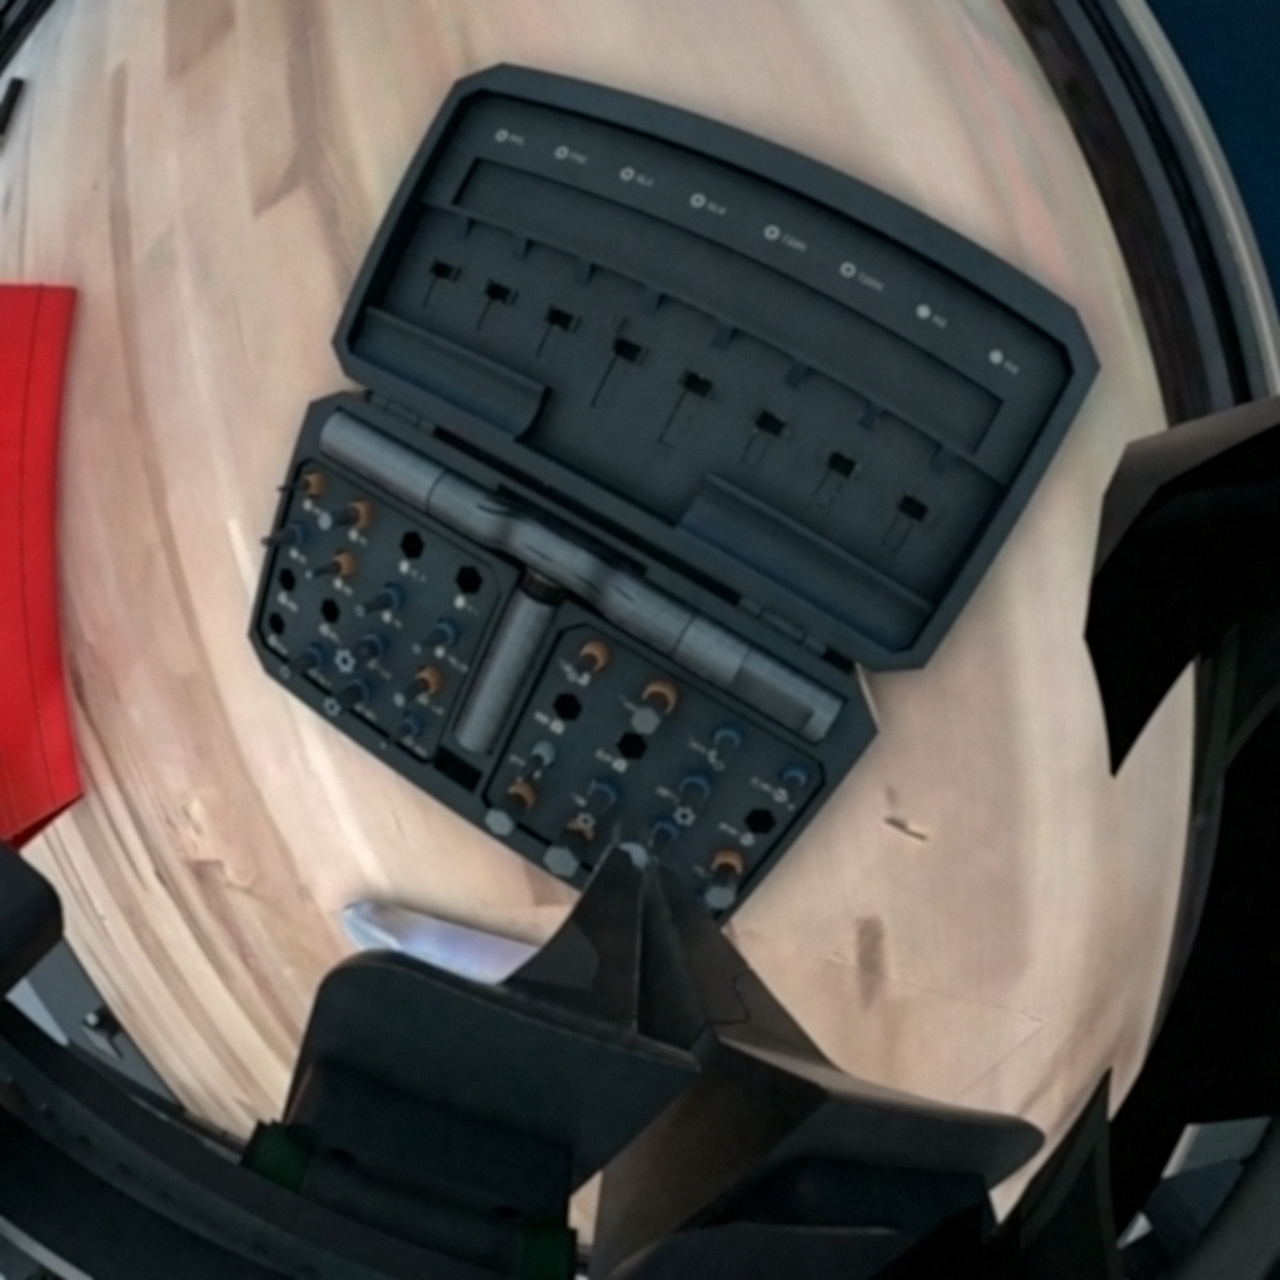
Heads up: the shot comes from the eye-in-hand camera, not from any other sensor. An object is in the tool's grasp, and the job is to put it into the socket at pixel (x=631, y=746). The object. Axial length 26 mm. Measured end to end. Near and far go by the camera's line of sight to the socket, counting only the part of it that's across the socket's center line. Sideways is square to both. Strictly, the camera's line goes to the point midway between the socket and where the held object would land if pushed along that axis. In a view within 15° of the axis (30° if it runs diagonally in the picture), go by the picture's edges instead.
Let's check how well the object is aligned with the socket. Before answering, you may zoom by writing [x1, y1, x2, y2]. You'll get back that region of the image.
[590, 680, 780, 870]
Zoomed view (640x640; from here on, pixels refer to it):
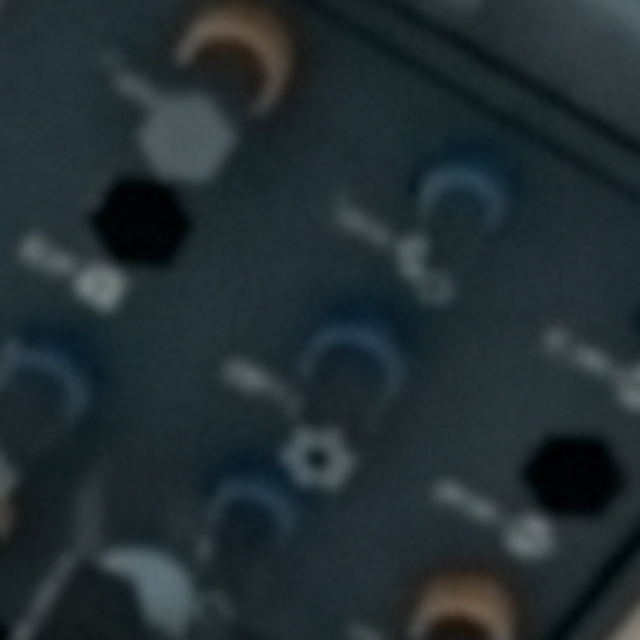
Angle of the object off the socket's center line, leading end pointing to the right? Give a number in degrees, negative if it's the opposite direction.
-15
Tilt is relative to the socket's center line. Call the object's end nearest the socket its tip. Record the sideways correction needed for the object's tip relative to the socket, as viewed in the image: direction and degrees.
Right, 15°
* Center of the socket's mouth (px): (140, 222)
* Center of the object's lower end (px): (139, 489)
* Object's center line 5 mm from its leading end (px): (137, 541)
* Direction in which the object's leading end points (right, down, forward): [0.01, -0.36, 0.93]
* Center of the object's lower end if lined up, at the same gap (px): (8, 426)
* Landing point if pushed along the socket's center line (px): (250, 274)
